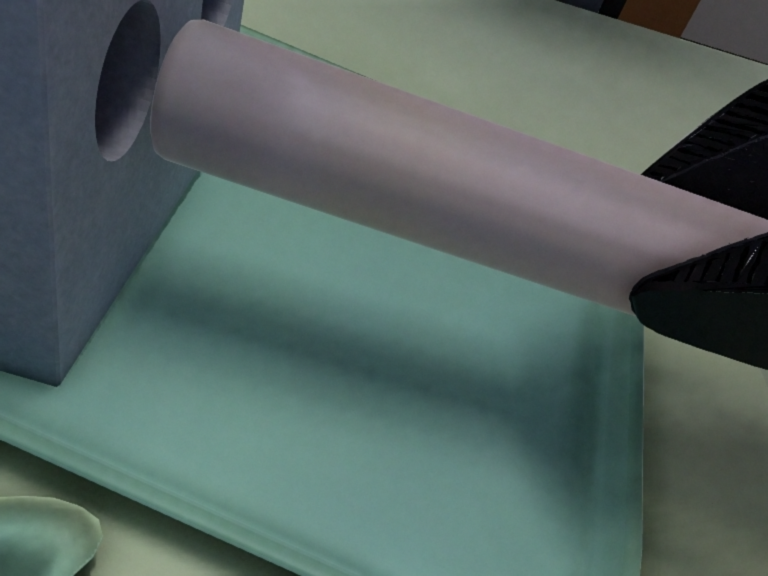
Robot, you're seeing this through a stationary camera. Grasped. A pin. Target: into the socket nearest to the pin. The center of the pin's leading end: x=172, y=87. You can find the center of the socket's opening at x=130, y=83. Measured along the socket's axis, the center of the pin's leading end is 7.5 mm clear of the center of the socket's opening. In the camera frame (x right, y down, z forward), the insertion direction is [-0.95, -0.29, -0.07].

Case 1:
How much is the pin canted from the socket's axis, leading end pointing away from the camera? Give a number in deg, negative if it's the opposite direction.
-1
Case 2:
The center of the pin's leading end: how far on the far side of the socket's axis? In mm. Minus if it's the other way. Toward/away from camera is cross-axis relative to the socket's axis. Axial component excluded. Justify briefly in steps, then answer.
Leading end at x=172, y=87, socket at x=130, y=83
Gap along the axis ≈ 7.5 mm
Pushed straight in, it lands at x=138, y=76
Its miss has a component of 6.5 px away from the camera
Scale that way ≈ 1.6 px/mm
Offset = 6.5 / 1.6 = 4.1 mm
Answer: +4.1
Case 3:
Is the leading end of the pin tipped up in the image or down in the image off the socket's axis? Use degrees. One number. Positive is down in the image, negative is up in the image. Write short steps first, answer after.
Leading end at x=172, y=87
50 mm back along its center line: x=392, y=162
If it were straight, that would be at x=394, y=158
The difference has a component of 4.1 px down in the image
At about 4.6 px/mm, that's 4.1 / 4.6 = 0.9 mm
Its tail end leans asin(0.9 / 50) = 1° that way, so its leading end points up in the image
Answer: -1
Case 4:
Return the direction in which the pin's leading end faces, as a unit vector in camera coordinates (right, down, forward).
[-0.95, -0.31, -0.09]
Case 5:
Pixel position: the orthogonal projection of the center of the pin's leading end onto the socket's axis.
x=165, y=94
